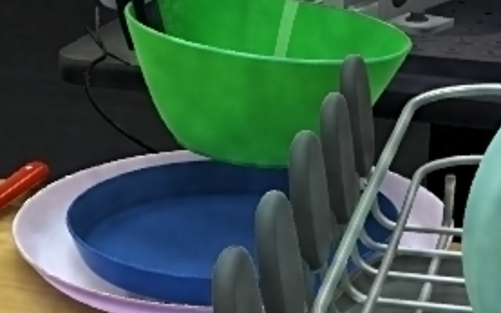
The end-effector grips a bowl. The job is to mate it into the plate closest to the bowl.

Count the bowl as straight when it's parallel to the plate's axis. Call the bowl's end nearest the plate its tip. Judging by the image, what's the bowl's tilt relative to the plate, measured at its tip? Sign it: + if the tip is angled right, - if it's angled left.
-7°
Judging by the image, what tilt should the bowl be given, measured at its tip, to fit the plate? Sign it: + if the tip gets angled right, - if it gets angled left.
7°
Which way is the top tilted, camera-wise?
Away from the camera.
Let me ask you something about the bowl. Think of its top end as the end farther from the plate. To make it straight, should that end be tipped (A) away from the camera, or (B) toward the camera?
B
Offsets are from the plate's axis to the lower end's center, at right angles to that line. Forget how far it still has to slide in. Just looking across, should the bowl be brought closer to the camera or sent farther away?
closer
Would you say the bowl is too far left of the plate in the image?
No
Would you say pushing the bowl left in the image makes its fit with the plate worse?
No
